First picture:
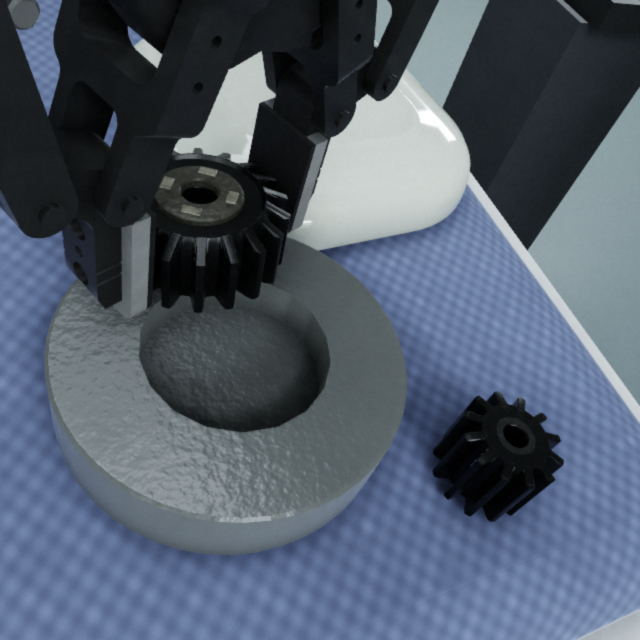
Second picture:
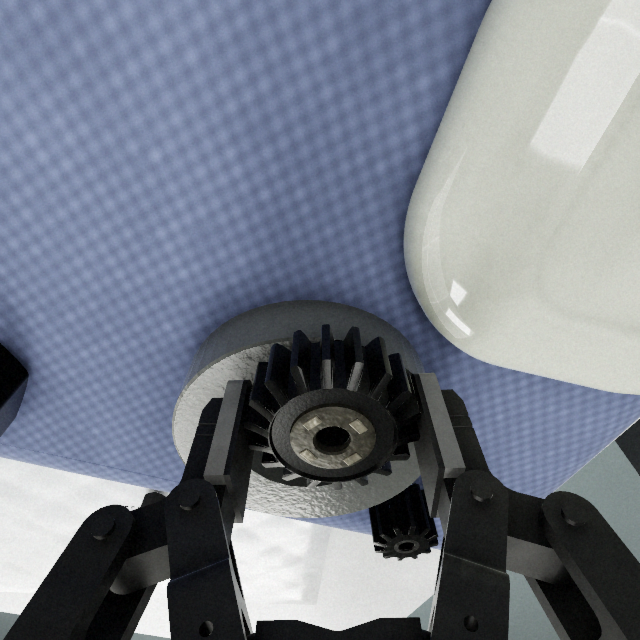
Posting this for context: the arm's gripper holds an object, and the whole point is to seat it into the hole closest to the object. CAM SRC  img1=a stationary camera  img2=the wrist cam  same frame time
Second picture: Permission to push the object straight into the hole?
Not yet. Tilt the object's back end 4° farther from the camera, pivoting on its leading end. Shift the object 9.0 mm left and 32.9 mm farther from the camera. Then push it straight in.
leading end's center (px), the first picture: (196, 250)
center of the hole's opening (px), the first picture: (237, 346)
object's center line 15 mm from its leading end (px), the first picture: (198, 212)
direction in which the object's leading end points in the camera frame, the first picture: [-0.18, 0.65, 0.73]
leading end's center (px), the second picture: (331, 390)
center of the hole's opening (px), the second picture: (306, 444)
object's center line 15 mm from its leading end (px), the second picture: (332, 422)
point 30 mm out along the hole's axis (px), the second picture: (304, 517)
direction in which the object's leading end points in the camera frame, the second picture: [0.01, -0.51, 0.86]
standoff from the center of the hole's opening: 5.0 mm
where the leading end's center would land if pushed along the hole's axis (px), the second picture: (331, 380)
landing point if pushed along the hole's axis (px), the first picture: (195, 261)
